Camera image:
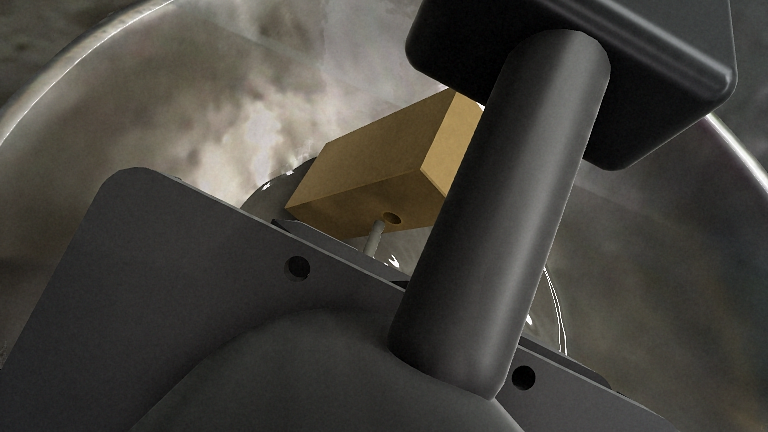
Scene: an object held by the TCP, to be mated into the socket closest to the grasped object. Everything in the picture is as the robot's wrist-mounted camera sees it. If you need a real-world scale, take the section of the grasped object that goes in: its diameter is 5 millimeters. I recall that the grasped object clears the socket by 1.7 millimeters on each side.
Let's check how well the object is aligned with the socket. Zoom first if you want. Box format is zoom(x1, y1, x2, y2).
zoom(340, 180, 440, 280)
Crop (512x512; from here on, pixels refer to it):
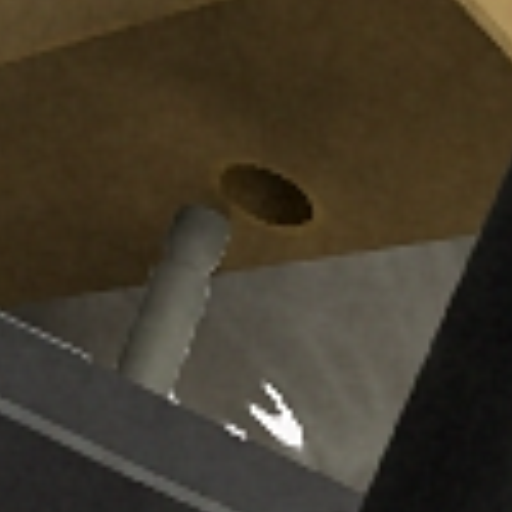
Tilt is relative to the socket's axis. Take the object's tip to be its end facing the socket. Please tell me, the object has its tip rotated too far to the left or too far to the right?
Too far to the left.
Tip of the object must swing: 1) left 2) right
2
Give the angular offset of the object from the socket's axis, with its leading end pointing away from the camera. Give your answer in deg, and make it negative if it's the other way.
-1
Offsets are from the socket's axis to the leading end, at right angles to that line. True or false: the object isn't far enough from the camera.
False
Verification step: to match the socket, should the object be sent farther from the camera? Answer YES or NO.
NO
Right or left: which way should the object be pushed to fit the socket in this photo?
It should be pushed to the right.
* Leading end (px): (203, 220)
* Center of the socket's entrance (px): (266, 196)
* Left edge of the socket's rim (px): (221, 173)
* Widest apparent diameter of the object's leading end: 58 px
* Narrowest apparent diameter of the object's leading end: 26 px
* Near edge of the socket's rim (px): (277, 173)
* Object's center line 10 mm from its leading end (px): (164, 322)
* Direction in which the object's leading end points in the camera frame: [0.31, -0.83, 0.47]
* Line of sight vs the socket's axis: 61°
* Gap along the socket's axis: 2.1 mm
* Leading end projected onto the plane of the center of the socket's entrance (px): (213, 200)
